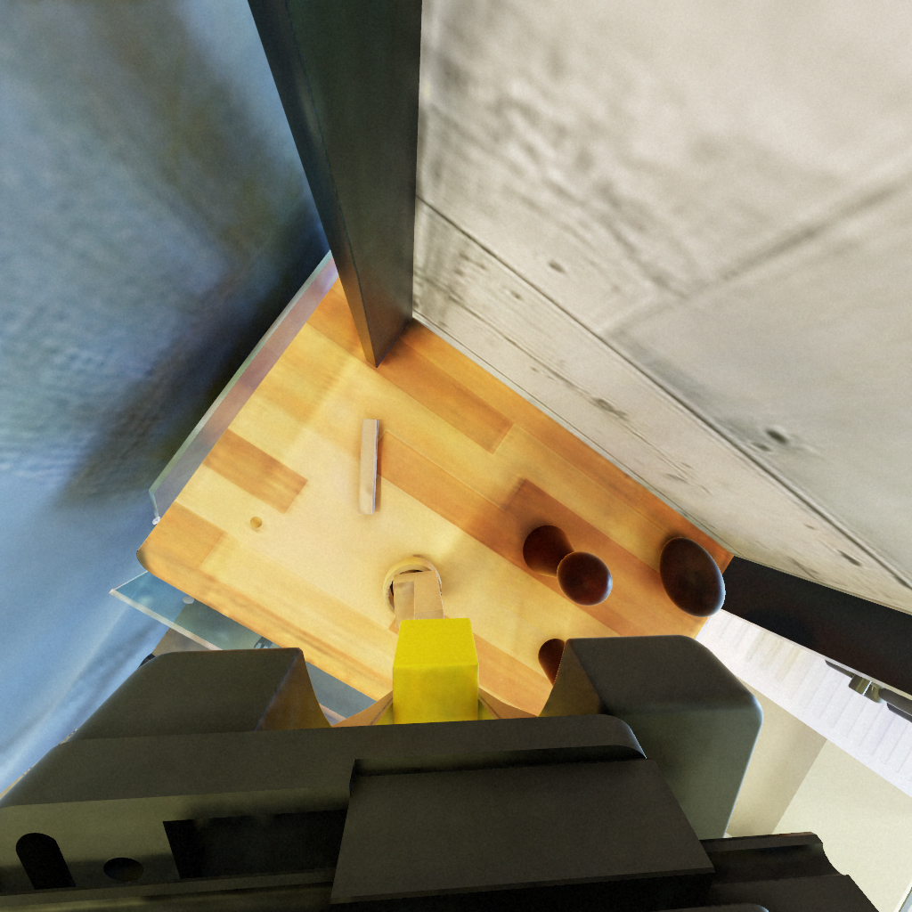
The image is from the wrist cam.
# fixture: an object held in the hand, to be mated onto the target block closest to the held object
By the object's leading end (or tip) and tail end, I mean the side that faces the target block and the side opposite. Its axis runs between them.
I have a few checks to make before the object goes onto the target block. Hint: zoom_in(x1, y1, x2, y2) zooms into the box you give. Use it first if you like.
zoom_in(270, 560, 510, 800)
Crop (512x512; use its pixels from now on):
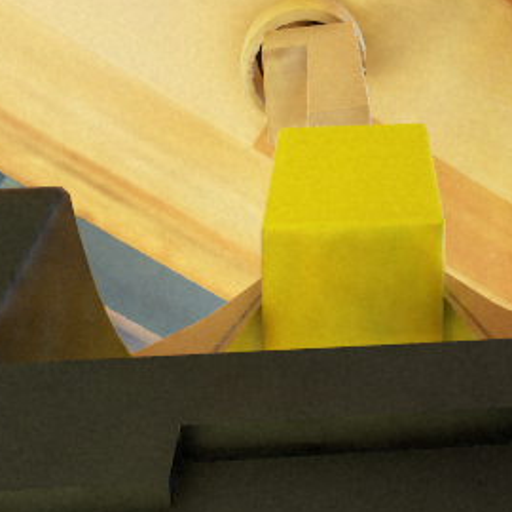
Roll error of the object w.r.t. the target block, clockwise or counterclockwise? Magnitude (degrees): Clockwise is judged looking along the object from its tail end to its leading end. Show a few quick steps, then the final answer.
Across its leading end, its midline runs from (279, 270) to (425, 264)
Matched to the target block, that would run from (279, 276) to (425, 259)
So it's rolled about 4° clockwise
Answer: clockwise, 4 deg
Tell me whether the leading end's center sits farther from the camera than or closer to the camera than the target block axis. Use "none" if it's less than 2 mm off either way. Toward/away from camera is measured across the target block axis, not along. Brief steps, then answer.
Leading end at (352, 267), target block at (341, 166)
Gap along the axis ≈ 35.6 mm
Pushed straight on, it lands at (342, 165)
Its miss has a component of 0.8 px closer to the camera
Scale that way ≈ 3.97 px/mm
Offset = 0.8 / 3.97 = 0.2 mm
Answer: none
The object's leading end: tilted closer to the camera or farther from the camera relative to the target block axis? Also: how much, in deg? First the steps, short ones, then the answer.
If it were straight, the object would be seen about 36° from end-on
It's seen about 39° from end-on
Its tail end leans 39 - 36 = 3° farther from the camera, so its leading end points closer to the camera
Answer: closer, 3 deg
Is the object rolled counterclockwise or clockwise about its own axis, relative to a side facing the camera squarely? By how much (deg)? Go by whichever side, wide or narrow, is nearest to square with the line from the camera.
0 deg
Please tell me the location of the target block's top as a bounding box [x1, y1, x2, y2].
[305, 103, 377, 230]
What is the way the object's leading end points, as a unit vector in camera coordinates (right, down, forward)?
[-0.06, -0.08, 0.99]
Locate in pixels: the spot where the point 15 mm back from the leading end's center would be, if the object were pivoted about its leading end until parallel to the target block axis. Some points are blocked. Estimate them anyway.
(359, 327)
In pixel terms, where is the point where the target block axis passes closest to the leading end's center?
(352, 268)
